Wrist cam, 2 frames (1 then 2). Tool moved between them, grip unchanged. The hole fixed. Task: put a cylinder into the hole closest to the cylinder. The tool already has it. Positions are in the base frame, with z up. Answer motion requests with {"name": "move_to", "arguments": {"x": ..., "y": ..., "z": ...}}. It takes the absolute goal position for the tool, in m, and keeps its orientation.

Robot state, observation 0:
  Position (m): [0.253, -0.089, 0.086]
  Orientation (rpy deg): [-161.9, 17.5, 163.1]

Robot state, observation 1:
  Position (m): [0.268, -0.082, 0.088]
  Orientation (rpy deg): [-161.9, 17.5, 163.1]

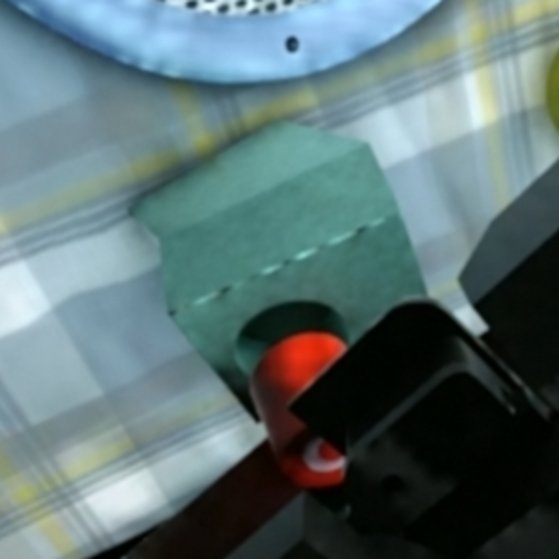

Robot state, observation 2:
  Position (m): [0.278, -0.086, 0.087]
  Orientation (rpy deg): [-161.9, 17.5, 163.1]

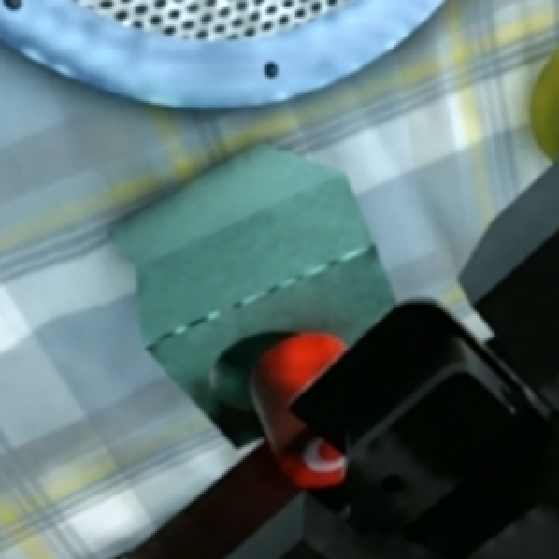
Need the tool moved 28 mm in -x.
{"name": "move_to", "arguments": {"x": 0.250, "y": -0.086, "z": 0.087}}

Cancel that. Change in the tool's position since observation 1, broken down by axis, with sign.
[0.010, -0.004, -0.001]

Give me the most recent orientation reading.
[-161.9, 17.5, 163.1]
